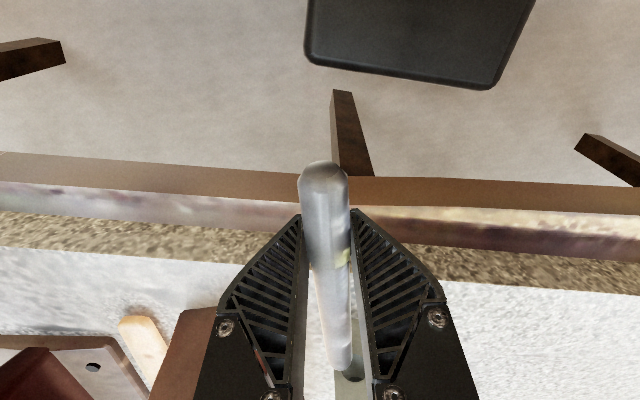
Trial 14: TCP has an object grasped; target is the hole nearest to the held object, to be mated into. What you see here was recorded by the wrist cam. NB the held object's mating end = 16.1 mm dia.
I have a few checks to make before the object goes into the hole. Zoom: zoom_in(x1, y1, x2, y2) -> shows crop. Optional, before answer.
zoom_in(280, 280, 400, 400)
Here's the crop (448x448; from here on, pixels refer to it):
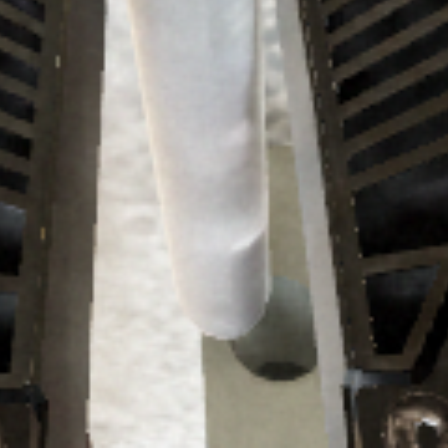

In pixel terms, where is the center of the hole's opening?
(277, 327)

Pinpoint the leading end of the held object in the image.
(223, 295)

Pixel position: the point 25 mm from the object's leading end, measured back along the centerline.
(216, 221)

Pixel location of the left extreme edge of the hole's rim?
(226, 330)

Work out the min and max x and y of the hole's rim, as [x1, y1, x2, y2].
[226, 276, 330, 382]

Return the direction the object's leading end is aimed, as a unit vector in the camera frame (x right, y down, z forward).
[0.09, 0.78, 0.62]

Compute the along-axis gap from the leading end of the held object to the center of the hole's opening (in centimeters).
1.19

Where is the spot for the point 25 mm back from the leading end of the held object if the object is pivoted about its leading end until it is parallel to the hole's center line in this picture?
(214, 211)

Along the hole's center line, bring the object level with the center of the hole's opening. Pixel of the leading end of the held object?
(227, 330)

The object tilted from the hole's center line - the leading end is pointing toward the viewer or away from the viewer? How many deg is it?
4 deg away

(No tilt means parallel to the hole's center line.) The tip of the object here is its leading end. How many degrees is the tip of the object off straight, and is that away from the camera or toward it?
4°, away from the camera

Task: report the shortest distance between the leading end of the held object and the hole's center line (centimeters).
0.88
